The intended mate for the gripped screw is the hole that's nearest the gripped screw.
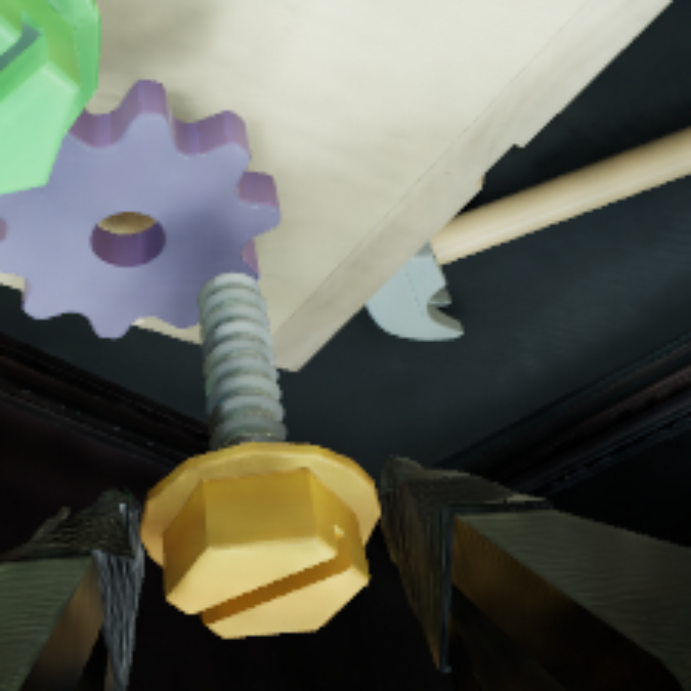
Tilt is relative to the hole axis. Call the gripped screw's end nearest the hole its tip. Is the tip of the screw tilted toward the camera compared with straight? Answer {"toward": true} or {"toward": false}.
{"toward": false}

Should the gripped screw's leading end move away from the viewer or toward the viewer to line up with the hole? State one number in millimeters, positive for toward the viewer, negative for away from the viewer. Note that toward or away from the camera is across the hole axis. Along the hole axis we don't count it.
4.8

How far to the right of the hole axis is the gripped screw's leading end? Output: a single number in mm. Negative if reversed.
16.7

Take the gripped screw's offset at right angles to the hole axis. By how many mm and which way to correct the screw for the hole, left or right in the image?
16.7 mm left

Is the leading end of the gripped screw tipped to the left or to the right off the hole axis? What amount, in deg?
Right, 0.9 degrees

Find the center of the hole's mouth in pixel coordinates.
(127, 241)

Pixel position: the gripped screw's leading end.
(228, 294)

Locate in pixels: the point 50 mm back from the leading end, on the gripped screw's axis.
(257, 532)

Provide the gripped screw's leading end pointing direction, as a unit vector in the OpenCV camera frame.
[-0.02, -0.76, 0.65]

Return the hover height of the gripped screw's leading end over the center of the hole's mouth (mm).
10.6 mm

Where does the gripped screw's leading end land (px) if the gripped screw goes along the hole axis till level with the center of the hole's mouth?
(223, 250)
